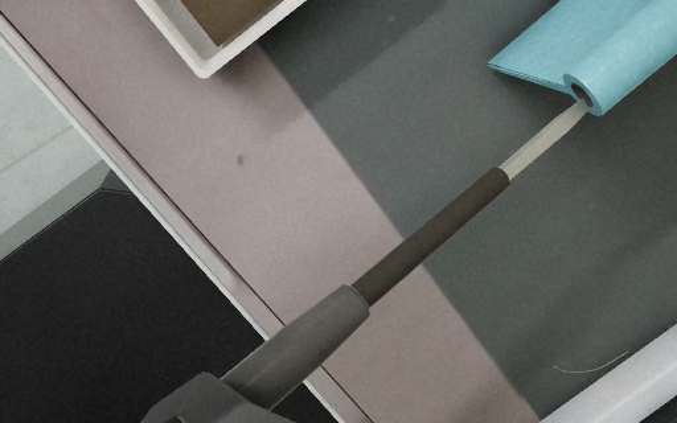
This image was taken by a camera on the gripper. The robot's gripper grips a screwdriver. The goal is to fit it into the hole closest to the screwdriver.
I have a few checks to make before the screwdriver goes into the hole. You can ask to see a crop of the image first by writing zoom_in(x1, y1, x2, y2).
zoom_in(490, 40, 650, 200)
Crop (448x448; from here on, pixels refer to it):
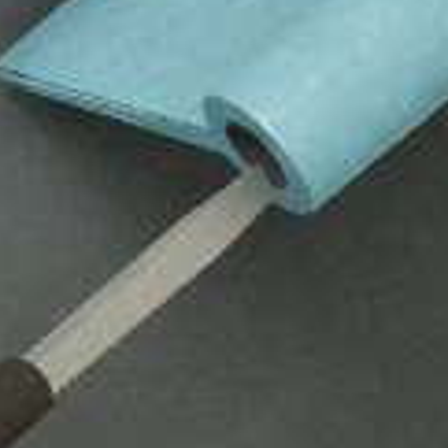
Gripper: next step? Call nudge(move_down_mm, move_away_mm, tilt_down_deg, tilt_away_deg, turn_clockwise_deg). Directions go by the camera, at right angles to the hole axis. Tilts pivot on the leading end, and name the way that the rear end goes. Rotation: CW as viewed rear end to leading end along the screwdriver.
nudge(-2.3, 0.1, -1, 17, 0)
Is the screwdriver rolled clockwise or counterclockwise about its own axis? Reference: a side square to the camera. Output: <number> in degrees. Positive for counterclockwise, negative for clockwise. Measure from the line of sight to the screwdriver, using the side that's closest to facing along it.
-26
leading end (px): (266, 180)
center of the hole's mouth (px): (255, 154)
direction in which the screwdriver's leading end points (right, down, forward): [0.76, -0.62, 0.20]
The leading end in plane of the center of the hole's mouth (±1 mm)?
yes
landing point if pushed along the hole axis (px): (274, 174)
